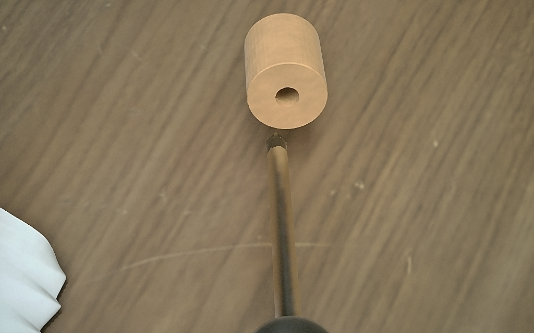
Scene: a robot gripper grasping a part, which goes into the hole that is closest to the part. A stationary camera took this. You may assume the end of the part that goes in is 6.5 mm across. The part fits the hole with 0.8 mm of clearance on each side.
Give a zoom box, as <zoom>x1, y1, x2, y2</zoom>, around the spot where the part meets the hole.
<zoom>200, 60, 330, 190</zoom>
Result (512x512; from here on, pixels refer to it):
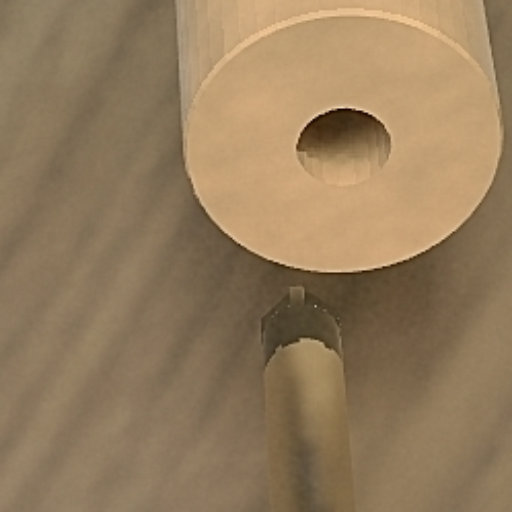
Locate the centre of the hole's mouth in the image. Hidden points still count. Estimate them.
(343, 147)
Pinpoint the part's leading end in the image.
(298, 298)
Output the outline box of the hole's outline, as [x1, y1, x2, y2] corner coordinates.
[296, 108, 390, 185]
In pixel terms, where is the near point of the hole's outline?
(340, 108)
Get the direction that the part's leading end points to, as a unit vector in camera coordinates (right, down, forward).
[-0.02, -0.50, 0.87]
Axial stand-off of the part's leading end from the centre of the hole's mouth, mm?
10 mm
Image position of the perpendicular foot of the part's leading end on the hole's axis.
(351, 215)
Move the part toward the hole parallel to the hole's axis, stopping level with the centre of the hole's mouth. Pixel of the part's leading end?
(292, 229)
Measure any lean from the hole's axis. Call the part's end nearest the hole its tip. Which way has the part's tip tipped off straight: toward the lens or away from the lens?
Away from the lens, by 9°.
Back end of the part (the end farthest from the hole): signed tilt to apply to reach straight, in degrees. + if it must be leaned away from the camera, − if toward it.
9°
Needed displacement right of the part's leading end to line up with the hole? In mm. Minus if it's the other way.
5
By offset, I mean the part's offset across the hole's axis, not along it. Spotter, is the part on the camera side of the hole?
No
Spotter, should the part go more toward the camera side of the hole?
Yes
